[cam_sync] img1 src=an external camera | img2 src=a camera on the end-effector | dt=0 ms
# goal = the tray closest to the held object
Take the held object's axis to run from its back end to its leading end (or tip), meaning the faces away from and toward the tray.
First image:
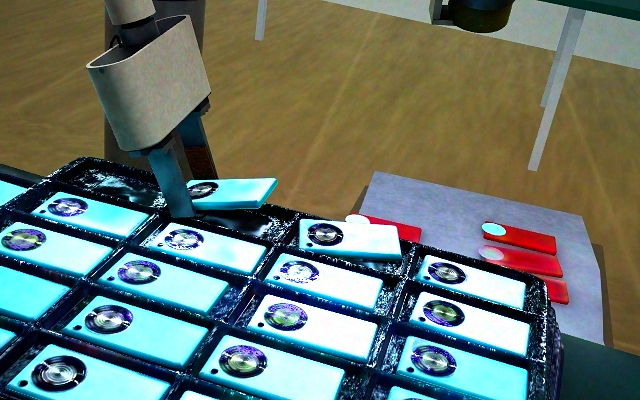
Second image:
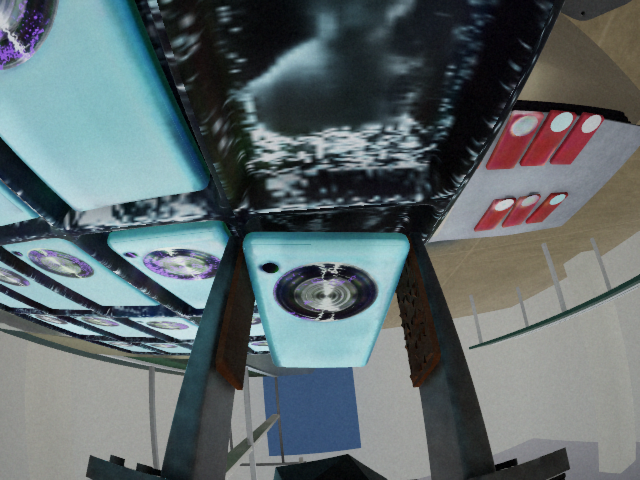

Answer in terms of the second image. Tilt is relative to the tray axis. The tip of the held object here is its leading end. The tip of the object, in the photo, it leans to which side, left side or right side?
right
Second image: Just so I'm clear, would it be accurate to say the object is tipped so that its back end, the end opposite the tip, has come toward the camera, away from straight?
Yes
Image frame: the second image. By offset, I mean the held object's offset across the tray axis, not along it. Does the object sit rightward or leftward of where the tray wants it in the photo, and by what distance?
Leftward, 7.9 mm
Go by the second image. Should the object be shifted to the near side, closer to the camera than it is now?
No
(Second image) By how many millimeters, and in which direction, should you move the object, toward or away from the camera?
8.2 mm away from the camera
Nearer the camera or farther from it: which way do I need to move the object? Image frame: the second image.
Farther from it.
